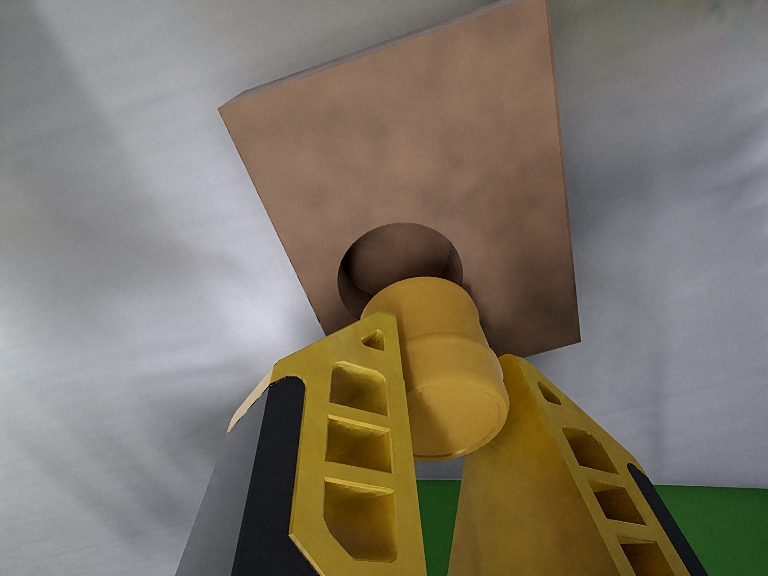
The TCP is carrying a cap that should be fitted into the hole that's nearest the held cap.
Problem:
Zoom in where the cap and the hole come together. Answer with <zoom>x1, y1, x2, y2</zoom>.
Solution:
<zoom>240, 170, 560, 490</zoom>
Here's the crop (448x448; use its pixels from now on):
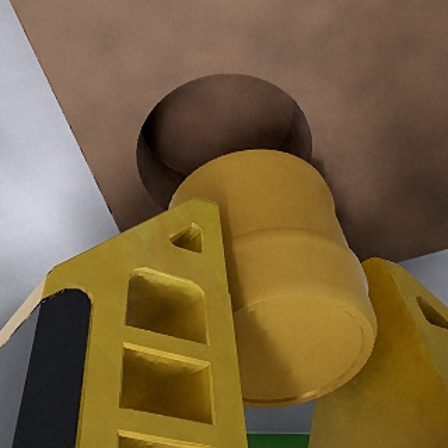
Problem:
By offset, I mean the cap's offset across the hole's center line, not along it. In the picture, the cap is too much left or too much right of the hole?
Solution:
Too much right
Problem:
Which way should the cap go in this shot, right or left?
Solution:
It should go left.
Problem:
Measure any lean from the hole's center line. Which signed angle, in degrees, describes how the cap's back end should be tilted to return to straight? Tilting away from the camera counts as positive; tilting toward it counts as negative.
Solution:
-7°
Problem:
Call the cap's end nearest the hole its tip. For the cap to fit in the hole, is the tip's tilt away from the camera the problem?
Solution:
No
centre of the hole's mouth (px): (224, 155)
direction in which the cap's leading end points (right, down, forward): [-0.11, -0.61, 0.79]
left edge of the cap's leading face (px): (168, 233)
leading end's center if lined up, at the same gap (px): (229, 181)
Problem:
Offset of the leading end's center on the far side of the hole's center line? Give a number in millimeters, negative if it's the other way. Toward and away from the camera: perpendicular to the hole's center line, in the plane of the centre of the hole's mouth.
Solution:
9.2
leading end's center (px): (249, 215)
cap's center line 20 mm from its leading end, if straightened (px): (264, 281)
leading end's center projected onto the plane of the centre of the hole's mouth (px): (243, 189)
